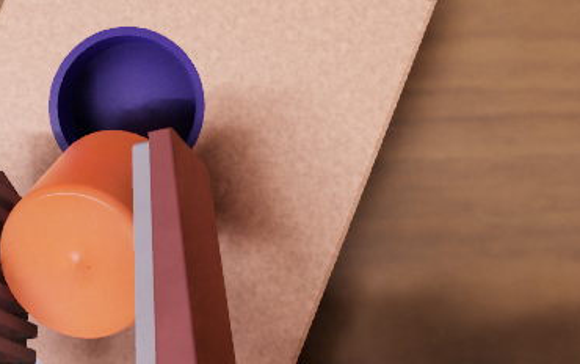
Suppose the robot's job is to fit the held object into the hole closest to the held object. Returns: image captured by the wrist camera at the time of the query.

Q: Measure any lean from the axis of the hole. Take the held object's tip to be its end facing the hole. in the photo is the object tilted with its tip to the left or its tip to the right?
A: right
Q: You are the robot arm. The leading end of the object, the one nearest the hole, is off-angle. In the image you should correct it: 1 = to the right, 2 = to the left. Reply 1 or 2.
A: 2
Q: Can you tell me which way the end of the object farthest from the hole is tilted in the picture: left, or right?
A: Left
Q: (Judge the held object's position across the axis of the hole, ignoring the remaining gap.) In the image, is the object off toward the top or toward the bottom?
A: Bottom
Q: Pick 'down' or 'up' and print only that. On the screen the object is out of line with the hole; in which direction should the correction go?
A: up
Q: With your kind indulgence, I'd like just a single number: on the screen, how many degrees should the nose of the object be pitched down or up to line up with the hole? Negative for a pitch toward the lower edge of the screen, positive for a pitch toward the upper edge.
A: -18°
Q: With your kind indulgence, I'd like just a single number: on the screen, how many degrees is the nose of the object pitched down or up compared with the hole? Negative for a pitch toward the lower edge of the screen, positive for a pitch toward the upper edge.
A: +18°
